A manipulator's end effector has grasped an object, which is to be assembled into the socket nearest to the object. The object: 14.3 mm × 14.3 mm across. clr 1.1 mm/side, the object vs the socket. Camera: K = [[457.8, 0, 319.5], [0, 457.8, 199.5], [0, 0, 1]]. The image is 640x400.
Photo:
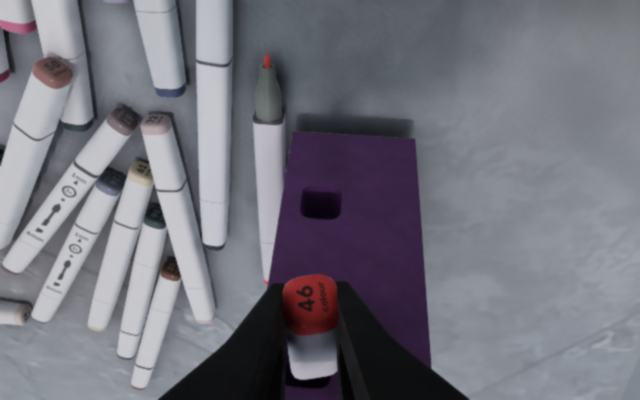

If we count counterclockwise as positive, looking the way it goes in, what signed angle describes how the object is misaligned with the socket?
13°
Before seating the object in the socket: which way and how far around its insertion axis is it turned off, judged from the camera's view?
counterclockwise 13°
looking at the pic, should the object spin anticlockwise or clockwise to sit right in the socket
clockwise
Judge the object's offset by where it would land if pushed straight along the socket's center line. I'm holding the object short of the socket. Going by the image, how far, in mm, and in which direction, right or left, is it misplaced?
2.2 mm, right
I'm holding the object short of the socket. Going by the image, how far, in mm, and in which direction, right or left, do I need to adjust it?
2.2 mm, left
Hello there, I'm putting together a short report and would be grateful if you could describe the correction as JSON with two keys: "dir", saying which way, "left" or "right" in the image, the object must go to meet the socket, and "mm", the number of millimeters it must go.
{"dir": "left", "mm": 2.2}
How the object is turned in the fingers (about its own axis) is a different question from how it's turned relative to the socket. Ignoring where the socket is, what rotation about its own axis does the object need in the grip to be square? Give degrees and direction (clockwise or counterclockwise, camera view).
7° clockwise
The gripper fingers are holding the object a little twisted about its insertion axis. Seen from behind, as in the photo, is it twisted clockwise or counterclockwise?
Counterclockwise
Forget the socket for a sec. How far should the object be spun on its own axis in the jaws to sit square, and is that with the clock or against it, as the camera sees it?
7 degrees with the clock
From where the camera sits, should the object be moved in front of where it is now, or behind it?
behind
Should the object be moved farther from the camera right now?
Yes
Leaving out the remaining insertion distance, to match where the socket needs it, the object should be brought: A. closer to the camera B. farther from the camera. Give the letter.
B
